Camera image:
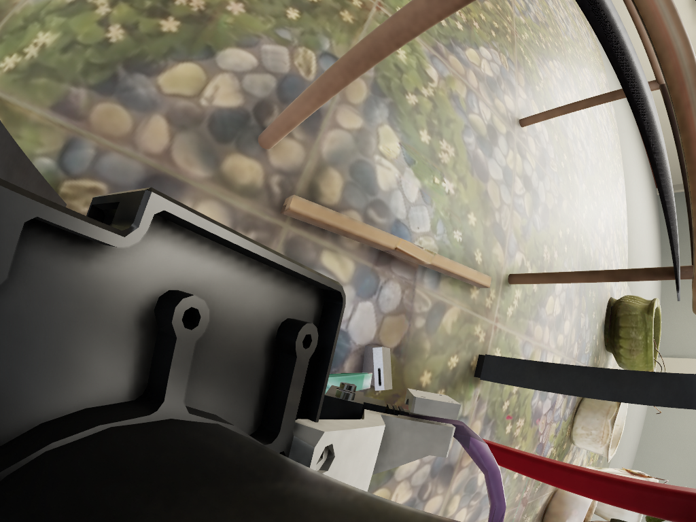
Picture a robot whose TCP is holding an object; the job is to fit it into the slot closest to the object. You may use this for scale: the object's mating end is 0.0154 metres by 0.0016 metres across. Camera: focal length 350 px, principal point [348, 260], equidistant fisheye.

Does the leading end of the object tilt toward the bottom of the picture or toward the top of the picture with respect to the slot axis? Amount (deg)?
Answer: up, 1 deg

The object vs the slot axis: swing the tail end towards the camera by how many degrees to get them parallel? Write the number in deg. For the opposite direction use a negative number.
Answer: +4

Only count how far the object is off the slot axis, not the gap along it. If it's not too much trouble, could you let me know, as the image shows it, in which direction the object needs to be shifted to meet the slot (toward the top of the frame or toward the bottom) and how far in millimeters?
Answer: Toward the top of the frame, 3.1 mm
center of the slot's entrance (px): [379, 377]
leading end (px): [370, 380]
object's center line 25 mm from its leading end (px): [359, 381]
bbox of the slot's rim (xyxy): [378, 369, 381, 384]
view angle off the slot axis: 18 deg

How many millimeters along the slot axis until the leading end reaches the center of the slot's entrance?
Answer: Unclear at this size: probably 8 to 45 mm. A closer look would help.
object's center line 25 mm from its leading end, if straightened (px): [361, 381]
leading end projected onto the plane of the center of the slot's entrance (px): [380, 379]
